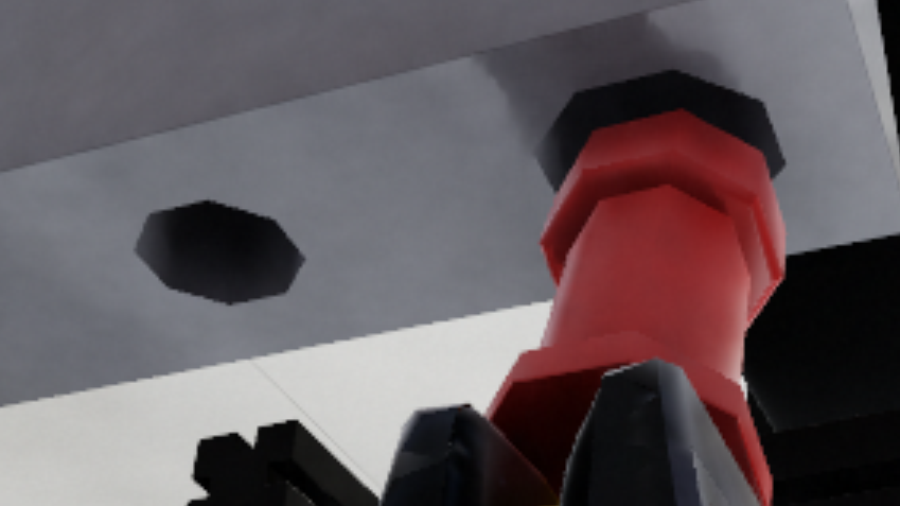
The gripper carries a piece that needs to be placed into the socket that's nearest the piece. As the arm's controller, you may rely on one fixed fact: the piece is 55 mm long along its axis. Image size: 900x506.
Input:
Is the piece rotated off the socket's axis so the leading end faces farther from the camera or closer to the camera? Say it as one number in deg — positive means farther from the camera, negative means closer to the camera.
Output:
23
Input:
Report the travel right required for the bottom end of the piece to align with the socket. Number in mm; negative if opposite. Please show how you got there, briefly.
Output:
Leading end at [669, 210], socket at [659, 158]
Gap along the axis ≈ 6.5 mm
Pushed straight in, it lands at [668, 155]
Its miss has a component of 8.5 px right
Scale that way ≈ 10.99 px/mm
Offset = 8.5 / 10.99 = 0.8 mm
Answer: -0.8
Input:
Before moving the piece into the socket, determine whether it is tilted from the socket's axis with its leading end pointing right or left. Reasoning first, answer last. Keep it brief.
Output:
Leading end at [669, 210]
20 mm back along its center line: [645, 329]
If it were straight, that would be at [676, 402]
The difference has a component of 27.8 px left
At about 12.74 px/mm, that's 27.8 / 12.74 = 2.2 mm
Its rear end leans asin(2.2 / 20) = 6° that way, so its leading end points right
Answer: right
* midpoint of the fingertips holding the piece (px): [586, 474]
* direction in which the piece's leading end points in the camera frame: [0.17, -0.47, 0.86]
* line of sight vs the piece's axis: 28°
